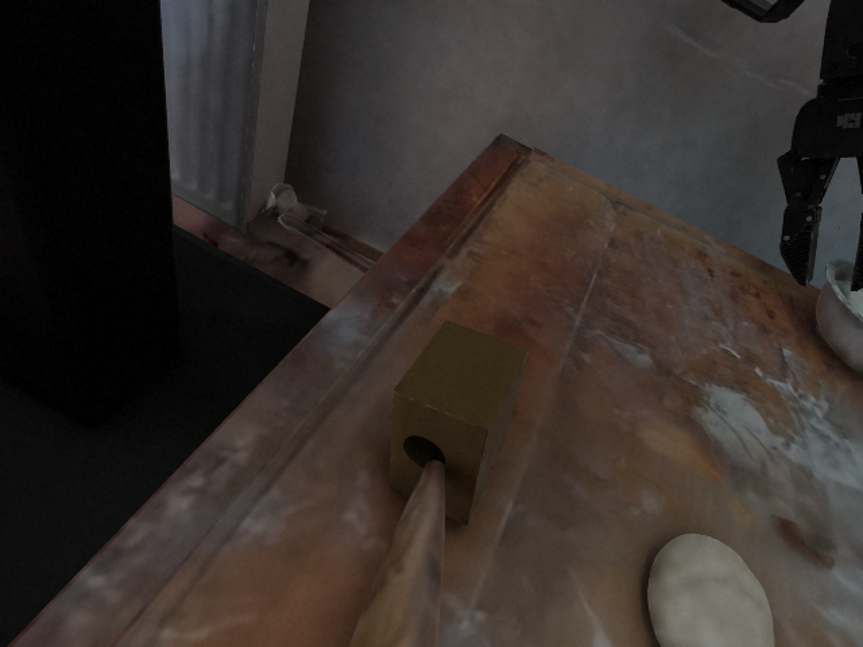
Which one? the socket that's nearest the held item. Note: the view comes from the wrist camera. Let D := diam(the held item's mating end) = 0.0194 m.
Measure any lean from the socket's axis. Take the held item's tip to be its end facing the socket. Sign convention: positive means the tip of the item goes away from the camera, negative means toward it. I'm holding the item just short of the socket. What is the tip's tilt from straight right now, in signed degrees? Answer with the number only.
12
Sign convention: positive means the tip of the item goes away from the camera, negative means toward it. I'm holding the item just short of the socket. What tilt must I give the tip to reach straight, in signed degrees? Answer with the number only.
-12
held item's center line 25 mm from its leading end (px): (425, 508)
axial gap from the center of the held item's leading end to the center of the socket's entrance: 0.000 m
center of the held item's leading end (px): (436, 464)
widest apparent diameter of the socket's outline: 47 px
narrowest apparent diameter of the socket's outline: 27 px
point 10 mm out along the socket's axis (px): (413, 470)
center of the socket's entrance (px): (424, 453)
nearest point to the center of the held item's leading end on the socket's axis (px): (423, 453)
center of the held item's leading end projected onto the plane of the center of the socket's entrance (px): (436, 463)
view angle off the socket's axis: 56 degrees
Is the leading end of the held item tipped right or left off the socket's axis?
left
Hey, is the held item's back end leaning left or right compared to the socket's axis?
right
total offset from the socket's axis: 0.007 m
